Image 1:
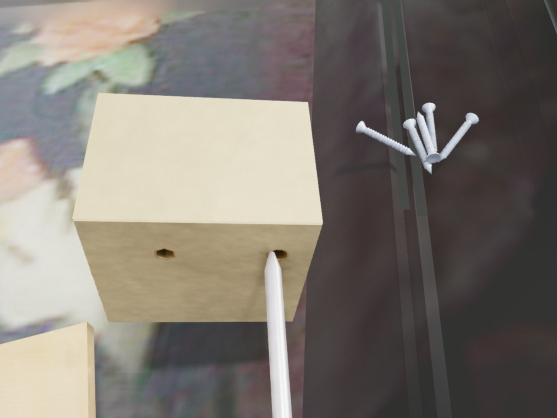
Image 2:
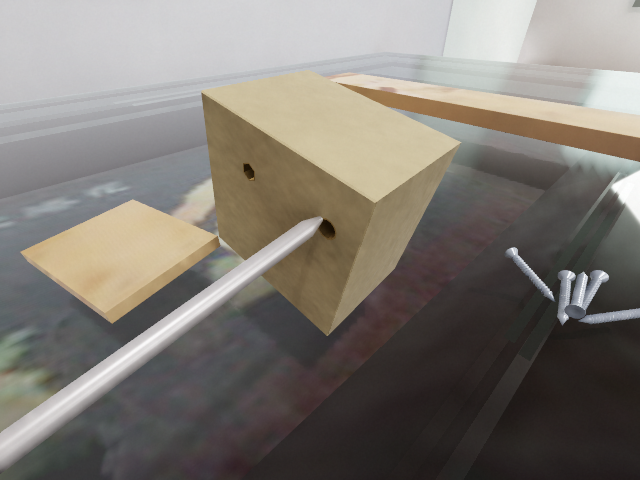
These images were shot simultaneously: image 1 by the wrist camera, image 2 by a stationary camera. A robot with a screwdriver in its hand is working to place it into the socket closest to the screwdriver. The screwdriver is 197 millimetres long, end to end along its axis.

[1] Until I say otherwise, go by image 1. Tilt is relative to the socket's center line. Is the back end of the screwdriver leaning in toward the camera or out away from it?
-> away
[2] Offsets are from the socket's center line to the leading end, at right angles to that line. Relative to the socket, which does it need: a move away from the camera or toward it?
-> away
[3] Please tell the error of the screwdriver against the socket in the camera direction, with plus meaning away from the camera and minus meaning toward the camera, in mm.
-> -3 mm
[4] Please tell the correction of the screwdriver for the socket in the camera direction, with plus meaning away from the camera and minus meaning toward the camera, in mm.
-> +3 mm
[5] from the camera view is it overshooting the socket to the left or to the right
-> to the left
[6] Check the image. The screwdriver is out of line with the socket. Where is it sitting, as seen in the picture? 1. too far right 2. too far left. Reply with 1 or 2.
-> 2
